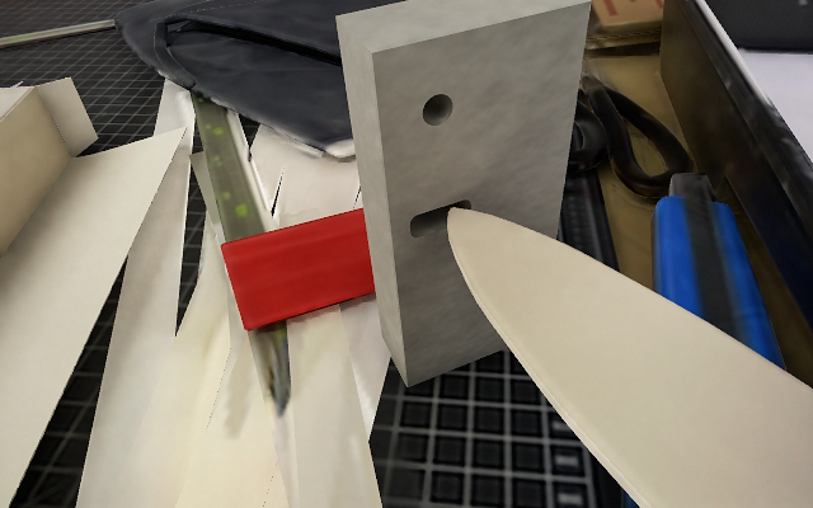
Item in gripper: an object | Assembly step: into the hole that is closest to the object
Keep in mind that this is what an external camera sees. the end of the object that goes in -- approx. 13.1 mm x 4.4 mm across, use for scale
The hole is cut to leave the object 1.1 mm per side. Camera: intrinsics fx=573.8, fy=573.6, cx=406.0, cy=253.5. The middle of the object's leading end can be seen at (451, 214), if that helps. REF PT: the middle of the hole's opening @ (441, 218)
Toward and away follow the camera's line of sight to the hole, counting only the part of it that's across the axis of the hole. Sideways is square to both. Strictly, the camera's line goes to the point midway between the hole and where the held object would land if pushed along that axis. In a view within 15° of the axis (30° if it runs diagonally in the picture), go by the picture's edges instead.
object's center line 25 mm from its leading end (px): (508, 262)
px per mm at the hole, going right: 4.4
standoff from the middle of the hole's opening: 2 mm
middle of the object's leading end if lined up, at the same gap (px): (444, 222)
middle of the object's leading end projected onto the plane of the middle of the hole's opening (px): (448, 210)
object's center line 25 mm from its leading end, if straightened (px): (509, 285)

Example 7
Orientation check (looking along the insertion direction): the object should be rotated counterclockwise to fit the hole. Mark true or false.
False

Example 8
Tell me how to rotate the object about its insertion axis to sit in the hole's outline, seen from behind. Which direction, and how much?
Clockwise, 8.0 degrees

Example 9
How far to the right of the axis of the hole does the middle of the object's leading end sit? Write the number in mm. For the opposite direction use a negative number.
+3

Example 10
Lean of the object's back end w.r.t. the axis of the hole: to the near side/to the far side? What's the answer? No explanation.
near side

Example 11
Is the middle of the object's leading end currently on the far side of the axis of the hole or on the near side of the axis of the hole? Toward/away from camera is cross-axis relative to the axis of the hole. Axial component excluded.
near side
